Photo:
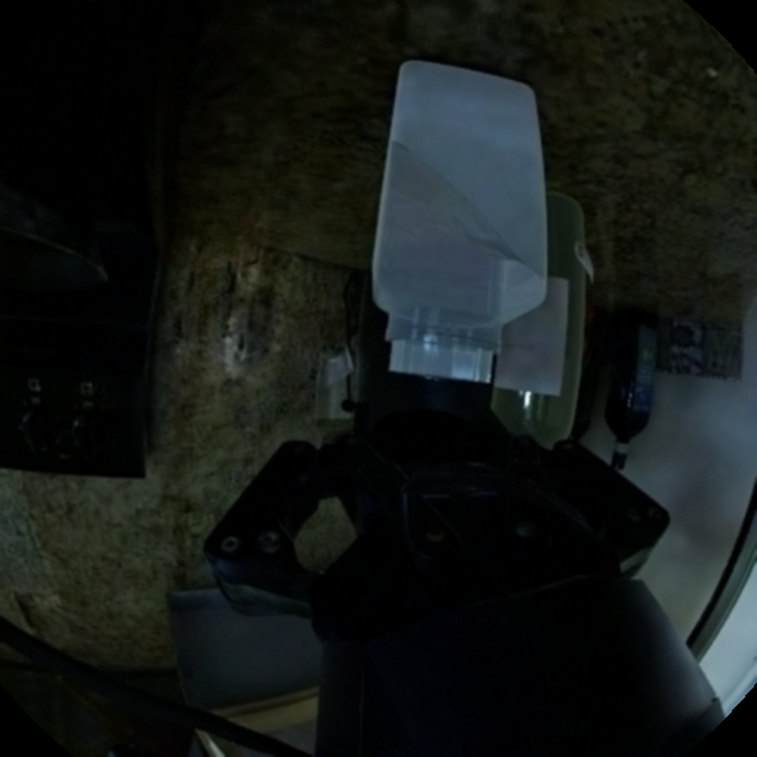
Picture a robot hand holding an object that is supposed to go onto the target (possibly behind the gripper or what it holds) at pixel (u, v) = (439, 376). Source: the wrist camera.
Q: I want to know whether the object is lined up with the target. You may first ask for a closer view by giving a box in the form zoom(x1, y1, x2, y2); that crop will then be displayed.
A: zoom(340, 340, 550, 550)
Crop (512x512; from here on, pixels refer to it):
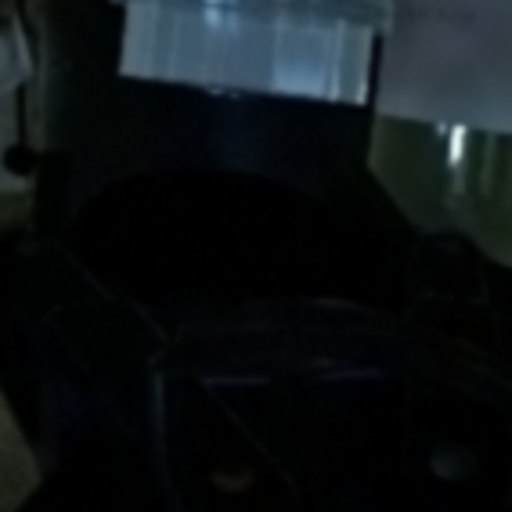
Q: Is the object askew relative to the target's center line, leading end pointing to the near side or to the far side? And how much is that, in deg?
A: Near side, 22 degrees
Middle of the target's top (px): (242, 88)
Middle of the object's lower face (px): (214, 236)
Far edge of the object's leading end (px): (223, 167)
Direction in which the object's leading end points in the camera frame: [0.02, -0.91, -0.40]
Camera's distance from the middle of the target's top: 16.2 cm
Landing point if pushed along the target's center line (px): (233, 88)
